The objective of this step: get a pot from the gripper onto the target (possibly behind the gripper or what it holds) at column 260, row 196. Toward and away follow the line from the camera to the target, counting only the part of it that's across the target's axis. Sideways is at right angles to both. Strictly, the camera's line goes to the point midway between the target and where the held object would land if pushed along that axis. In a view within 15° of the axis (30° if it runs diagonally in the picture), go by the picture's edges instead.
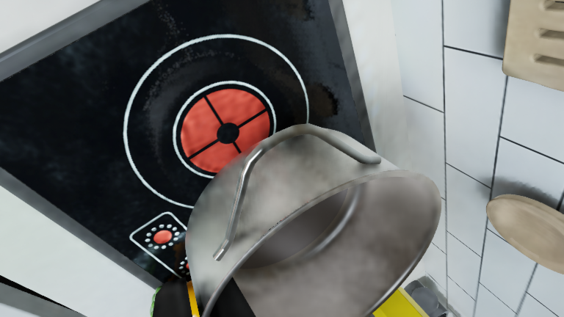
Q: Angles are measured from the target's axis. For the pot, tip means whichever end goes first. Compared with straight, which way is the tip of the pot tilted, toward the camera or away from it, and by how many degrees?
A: Toward the camera, 3.8°
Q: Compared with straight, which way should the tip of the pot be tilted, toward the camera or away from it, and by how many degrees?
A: Away from the camera, 3.8°
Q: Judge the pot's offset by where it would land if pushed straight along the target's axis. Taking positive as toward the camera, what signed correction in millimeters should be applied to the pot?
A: -20 mm
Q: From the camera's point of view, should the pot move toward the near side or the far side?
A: Toward the far side.
